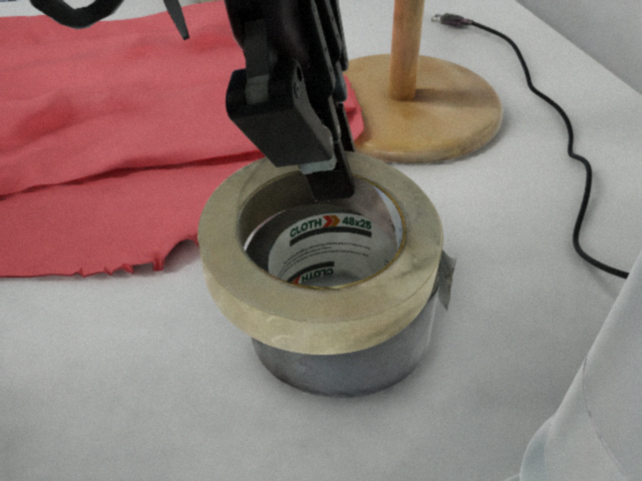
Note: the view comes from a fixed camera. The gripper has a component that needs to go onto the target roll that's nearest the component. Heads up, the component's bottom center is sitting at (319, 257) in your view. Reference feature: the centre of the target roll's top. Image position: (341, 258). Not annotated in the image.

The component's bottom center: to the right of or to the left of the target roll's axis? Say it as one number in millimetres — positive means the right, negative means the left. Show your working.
Bottom at (319, 257), target roll at (341, 258)
Gap along the axis ≈ 5.5 mm
Pushed straight on, it lands at (319, 265)
Its miss has a component of 21.4 px to the left
Scale that way ≈ 1.94 px/mm
Offset = 21.4 / 1.94 = 11.0 mm
Answer: -11.0
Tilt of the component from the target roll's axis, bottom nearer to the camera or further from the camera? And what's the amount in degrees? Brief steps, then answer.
If it were straight, the component would be seen about 46° from end-on
It's seen about 42° from end-on
Its upper end leans 46 - 42 = 4° nearer to the camera, so its bottom points further from the camera
Answer: further, 4 degrees
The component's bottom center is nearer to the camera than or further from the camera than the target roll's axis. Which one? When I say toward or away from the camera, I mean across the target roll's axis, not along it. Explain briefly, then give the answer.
Bottom at (319, 257), target roll at (341, 258)
Gap along the axis ≈ 5.5 mm
Pushed straight on, it lands at (319, 265)
Its miss has a component of 6.7 px nearer to the camera
Scale that way ≈ 1.35 px/mm
Offset = 6.7 / 1.35 = 5.0 mm
Answer: nearer
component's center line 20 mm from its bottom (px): (320, 230)
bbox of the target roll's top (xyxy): [242, 197, 440, 336]
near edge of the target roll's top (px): (342, 337)
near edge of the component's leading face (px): (317, 356)
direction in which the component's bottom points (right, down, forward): [-0.04, 0.68, 0.73]
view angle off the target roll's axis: 46 degrees
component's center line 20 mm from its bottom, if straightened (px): (319, 227)
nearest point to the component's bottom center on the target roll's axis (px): (341, 250)
